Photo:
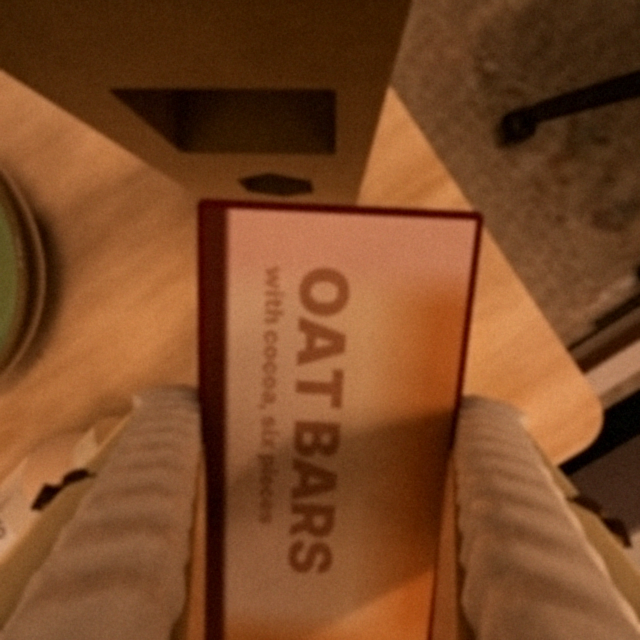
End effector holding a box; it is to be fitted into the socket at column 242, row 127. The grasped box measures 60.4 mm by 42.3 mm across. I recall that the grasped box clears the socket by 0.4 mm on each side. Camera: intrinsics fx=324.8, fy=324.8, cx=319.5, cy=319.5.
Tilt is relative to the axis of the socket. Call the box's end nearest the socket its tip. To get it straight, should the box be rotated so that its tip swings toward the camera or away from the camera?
Away from the camera
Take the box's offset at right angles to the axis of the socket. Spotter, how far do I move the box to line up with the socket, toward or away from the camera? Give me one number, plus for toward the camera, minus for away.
-26 mm
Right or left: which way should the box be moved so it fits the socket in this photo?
left
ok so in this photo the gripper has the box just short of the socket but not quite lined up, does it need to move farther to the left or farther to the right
farther to the left
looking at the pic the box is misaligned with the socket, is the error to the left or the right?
to the right
